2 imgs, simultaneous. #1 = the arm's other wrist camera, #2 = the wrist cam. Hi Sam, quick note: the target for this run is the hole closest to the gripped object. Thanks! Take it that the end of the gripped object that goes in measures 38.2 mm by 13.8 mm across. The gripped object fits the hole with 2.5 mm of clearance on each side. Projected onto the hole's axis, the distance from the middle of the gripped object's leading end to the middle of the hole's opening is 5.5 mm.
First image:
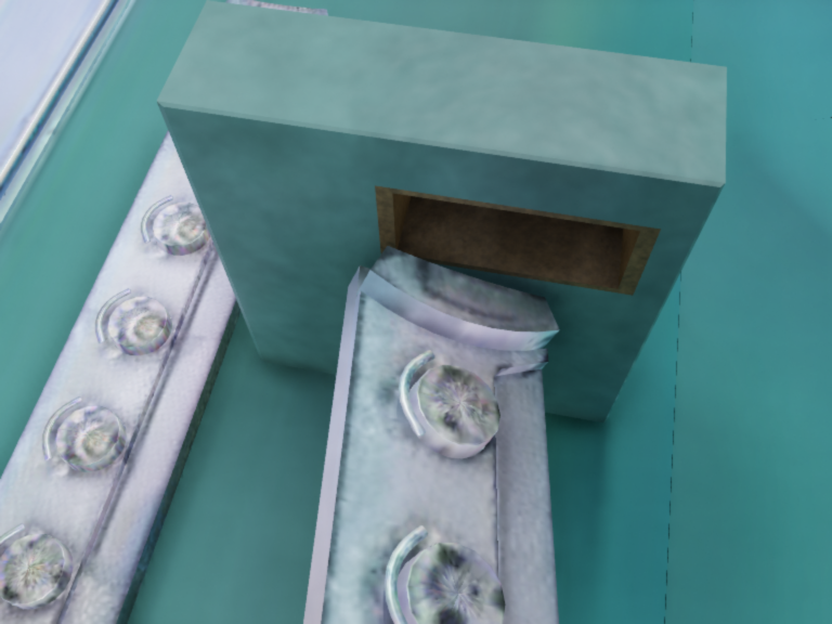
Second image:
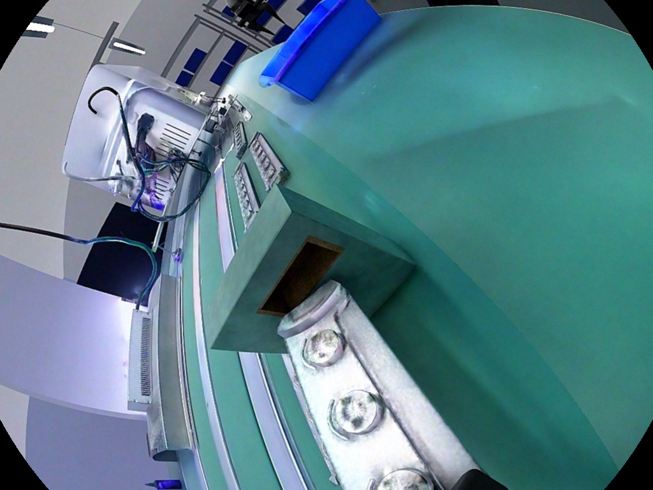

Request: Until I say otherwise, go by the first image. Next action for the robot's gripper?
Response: Swing the gripped object's tail end 9 deg left and 10 deg away from the camera, pivoting on its leading end. Roll it 23 deg counterclockwise, as seen from its tail end. Shift the gripped object 8.6 mm right and 12.2 mm toward the camera. Then slide it straight in.

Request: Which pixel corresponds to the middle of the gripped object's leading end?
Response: [452, 293]

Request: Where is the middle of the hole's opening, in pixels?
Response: [509, 242]

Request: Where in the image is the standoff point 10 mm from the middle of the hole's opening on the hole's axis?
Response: [501, 288]

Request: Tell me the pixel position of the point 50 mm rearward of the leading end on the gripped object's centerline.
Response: [448, 539]

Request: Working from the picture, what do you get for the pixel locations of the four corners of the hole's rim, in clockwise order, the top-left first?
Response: [392, 193], [640, 231], [617, 289], [396, 253]

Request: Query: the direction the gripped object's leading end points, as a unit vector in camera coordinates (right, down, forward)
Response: [0.04, -0.77, 0.64]

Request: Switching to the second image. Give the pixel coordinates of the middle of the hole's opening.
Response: [298, 282]

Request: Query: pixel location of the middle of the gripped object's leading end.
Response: [311, 307]

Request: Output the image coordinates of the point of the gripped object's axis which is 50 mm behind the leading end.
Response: [353, 388]

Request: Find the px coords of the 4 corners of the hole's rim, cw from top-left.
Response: [307, 241], [339, 252], [291, 314], [260, 309]

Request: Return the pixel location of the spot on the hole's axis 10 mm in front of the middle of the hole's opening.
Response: [305, 298]

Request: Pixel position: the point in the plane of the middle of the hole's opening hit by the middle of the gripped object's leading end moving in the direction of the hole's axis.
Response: [307, 299]

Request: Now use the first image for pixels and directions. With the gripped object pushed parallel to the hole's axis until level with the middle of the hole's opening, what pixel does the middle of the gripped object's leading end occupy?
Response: [457, 270]
